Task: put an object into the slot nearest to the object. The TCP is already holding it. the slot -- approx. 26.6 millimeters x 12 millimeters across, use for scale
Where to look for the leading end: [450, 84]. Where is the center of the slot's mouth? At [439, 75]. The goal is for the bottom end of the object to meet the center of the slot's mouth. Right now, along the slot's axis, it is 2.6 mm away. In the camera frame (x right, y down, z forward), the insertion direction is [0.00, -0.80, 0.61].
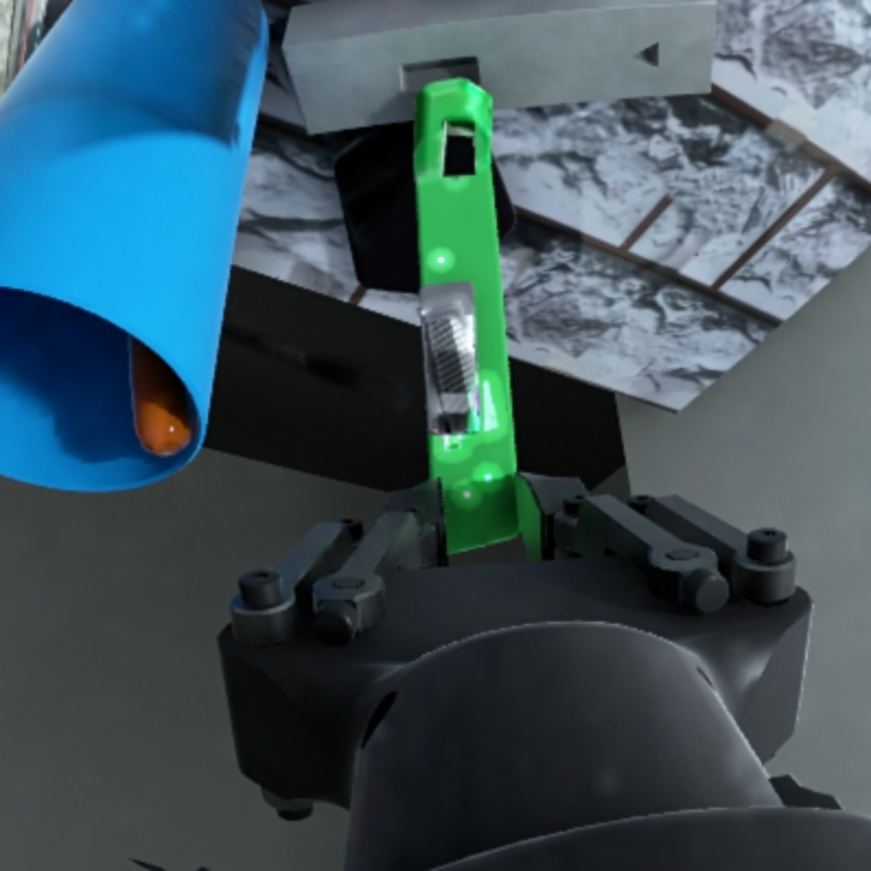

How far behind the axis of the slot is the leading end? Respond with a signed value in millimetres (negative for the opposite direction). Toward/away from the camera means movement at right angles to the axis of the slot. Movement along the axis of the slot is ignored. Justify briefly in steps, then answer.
Leading end at [450, 84], slot at [439, 75]
Gap along the axis ≈ 2.6 mm
Pushed straight in, it lands at [450, 80]
Its miss has a component of 6.2 px away from the viewer
Scale that way ≈ 2.49 px/mm
Offset = 6.2 / 2.49 = 2.5 mm
=> 2.5
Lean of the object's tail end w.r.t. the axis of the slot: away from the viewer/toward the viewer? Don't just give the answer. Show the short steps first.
If it were straight, the object would be seen about 33° from end-on
It's seen about 56° from end-on
Its tail end leans 56 - 33 = 23° away from the viewer, so its leading end points toward the viewer
=> Away
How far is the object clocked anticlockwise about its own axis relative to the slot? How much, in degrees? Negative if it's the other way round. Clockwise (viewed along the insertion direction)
-6
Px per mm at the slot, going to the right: 3.0
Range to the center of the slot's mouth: 28.1 cm
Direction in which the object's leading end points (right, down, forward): [-0.02, -0.97, 0.24]
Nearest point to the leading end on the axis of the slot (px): [439, 79]
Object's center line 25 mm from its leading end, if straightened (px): [453, 128]
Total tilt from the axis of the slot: 23°
